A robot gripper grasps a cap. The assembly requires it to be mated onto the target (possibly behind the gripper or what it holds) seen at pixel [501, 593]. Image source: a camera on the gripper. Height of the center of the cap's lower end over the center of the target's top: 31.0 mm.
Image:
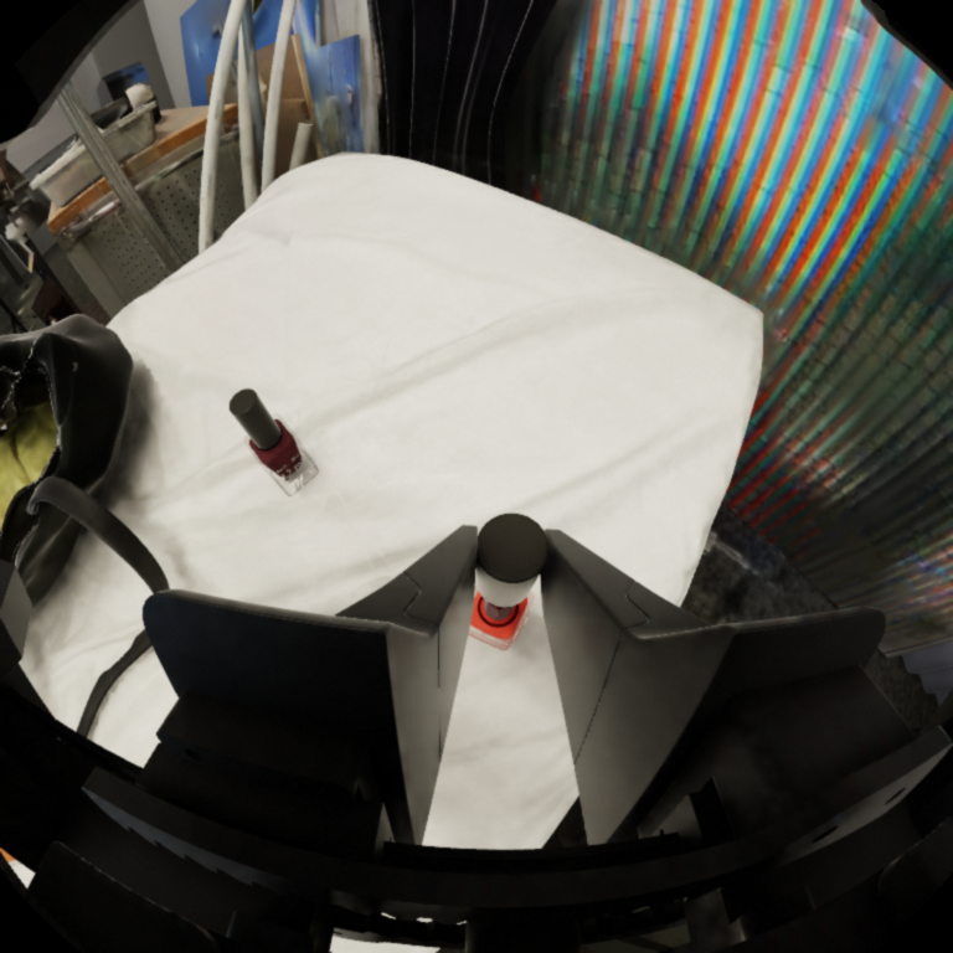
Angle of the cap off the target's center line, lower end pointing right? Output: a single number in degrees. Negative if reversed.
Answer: 0
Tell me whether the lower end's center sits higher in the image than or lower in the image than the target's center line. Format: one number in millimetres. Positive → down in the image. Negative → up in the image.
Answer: 2.2
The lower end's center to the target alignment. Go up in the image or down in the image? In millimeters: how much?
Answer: 2.2 mm up
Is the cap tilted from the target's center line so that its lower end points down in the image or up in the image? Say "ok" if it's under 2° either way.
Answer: ok
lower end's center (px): (504, 580)
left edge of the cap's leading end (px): (476, 580)
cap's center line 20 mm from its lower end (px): (508, 563)
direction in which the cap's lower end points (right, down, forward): [0.01, 0.45, 0.89]
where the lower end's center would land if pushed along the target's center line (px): (499, 598)
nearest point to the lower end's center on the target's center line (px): (507, 573)
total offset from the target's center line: 2.3 mm
